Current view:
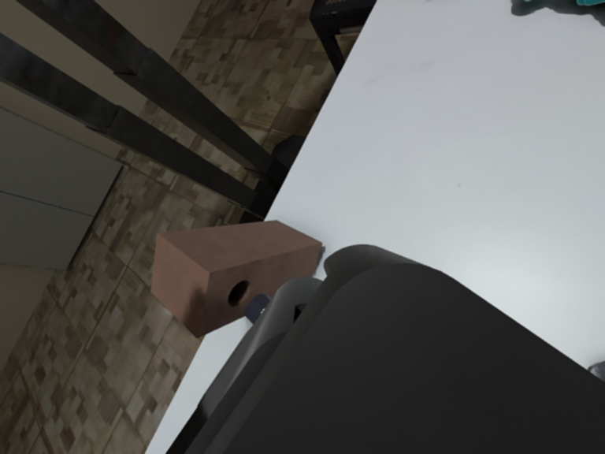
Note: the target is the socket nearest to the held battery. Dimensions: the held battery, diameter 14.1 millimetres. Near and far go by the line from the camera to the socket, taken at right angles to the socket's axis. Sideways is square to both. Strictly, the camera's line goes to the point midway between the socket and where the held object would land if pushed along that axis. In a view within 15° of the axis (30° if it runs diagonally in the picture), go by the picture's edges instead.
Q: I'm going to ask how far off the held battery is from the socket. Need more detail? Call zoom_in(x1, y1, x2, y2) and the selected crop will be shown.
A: zoom_in(190, 260, 290, 360)
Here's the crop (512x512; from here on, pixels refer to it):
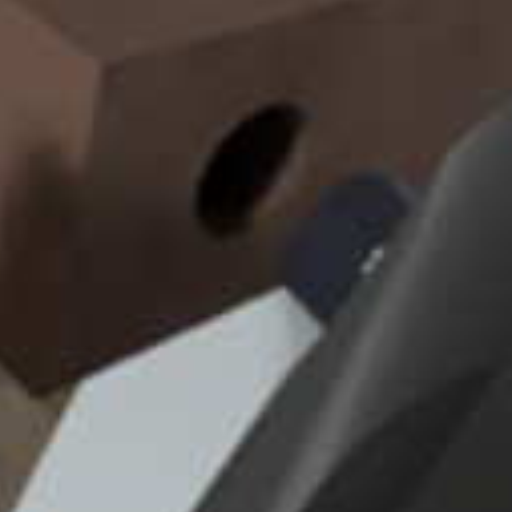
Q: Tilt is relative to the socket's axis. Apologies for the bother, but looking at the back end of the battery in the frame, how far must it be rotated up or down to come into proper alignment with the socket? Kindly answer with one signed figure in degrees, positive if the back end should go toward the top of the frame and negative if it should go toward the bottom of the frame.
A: +7.2°
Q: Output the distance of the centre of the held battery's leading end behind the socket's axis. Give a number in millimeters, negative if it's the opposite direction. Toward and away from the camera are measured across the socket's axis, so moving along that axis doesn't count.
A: 0.4
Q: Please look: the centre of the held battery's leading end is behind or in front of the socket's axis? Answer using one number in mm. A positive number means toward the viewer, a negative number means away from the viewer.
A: -0.4
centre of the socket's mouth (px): x=256, y=170
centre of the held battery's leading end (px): x=333, y=225
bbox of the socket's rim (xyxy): [195, 102, 313, 237]
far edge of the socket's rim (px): x=289, y=195
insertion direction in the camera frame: [-0.77, -0.37, 0.52]
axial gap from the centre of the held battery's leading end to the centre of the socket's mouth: 10.8 mm
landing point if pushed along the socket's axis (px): x=259, y=170
